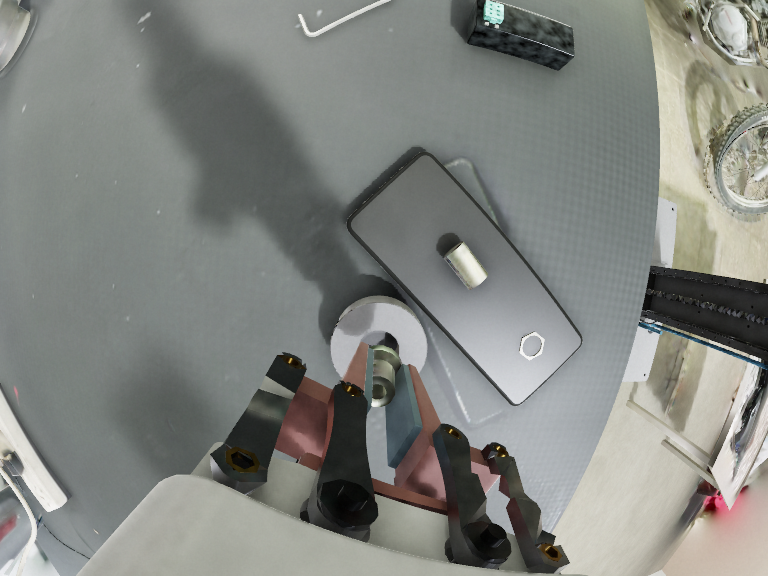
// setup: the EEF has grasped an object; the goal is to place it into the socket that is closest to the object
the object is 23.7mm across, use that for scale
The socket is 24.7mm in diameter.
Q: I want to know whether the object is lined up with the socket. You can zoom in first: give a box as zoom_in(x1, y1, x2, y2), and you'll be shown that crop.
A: zoom_in(310, 310, 430, 430)
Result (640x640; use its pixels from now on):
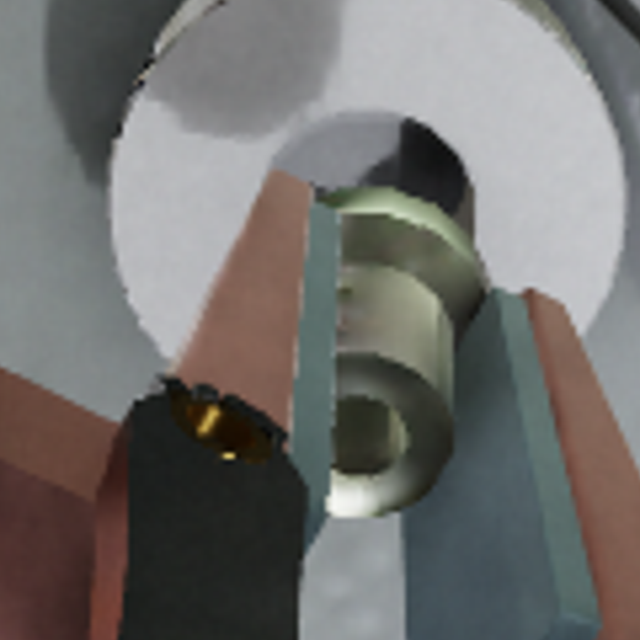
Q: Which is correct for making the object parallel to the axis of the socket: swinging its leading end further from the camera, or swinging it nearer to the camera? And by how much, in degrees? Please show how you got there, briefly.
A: Leading end at [368, 302]
20 mm back along its center line: [359, 397]
If it were straight, that would be at [371, 386]
The difference has a component of 10.9 px further from the camera
At about 10.5 px/mm, that's 10.9 / 10.5 = 1.0 mm
Its back end leans asin(1.0 / 20) = 3° that way, so its leading end points nearer to the camera
=> 3° further
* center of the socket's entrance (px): [366, 214]
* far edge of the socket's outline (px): [369, 318]
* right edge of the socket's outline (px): [478, 211]
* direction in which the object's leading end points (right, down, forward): [0.03, -0.19, 0.98]
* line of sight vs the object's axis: 25°
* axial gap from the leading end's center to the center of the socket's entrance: 31.2 mm
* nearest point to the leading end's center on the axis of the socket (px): [369, 317]
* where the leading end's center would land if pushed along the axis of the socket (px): [365, 202]
